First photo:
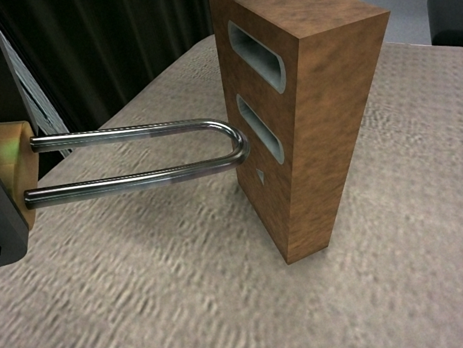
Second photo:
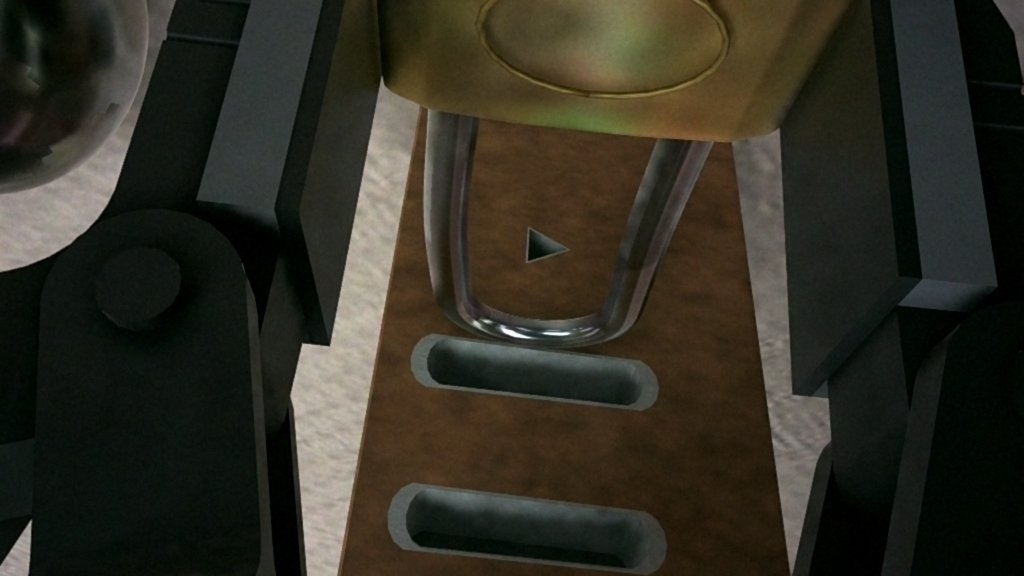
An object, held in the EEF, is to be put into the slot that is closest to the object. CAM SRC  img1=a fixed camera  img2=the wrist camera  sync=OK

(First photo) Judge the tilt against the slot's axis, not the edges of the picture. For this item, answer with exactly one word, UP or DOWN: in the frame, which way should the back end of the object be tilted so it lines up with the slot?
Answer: DOWN

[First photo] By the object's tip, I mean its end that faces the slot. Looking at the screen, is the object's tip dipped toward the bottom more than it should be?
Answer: Yes

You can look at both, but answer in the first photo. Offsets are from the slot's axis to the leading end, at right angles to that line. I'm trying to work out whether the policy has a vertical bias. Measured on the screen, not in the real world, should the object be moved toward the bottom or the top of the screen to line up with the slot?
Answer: Top

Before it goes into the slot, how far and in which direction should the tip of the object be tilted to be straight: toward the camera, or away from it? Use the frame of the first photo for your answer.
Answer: 12° toward the camera
